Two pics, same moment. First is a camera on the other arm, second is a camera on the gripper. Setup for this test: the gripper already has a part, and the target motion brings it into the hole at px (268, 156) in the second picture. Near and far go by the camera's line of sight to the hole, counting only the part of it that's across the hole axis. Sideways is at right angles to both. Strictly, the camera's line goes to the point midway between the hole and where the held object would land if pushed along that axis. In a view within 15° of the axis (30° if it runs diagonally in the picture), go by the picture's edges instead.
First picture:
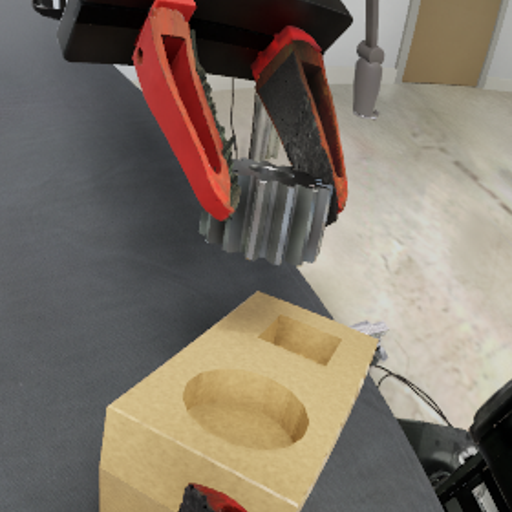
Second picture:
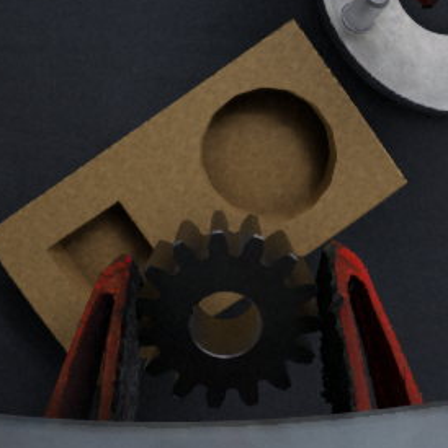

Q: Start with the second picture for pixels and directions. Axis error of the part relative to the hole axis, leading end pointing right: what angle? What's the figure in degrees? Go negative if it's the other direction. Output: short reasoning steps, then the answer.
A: Leading end at (225, 291)
20 mm back along its center line: (225, 317)
If it were straight, that would be at (224, 318)
The difference has a component of 0.8 px right
At about 4.53 px/mm, that's 0.8 / 4.53 = 0.2 mm
Its back end leans asin(0.2 / 20) = 1° that way, so its leading end points left
Answer: -1

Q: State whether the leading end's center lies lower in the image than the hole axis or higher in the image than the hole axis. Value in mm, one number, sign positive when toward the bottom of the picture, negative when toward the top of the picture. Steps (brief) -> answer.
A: Leading end at (225, 291), hole at (268, 156)
Gap along the axis ≈ 44.6 mm
Pushed straight in, it lands at (227, 248)
Its miss has a component of 92.4 px toward the bottom of the picture
Scale that way ≈ 3.07 px/mm
Offset = 92.4 / 3.07 = 30.1 mm
Answer: 30.1
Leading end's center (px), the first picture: (259, 241)
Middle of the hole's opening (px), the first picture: (246, 405)
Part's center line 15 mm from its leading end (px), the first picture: (266, 200)
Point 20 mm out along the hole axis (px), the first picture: (261, 352)
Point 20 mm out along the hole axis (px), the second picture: (272, 163)
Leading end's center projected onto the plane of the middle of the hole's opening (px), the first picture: (235, 353)
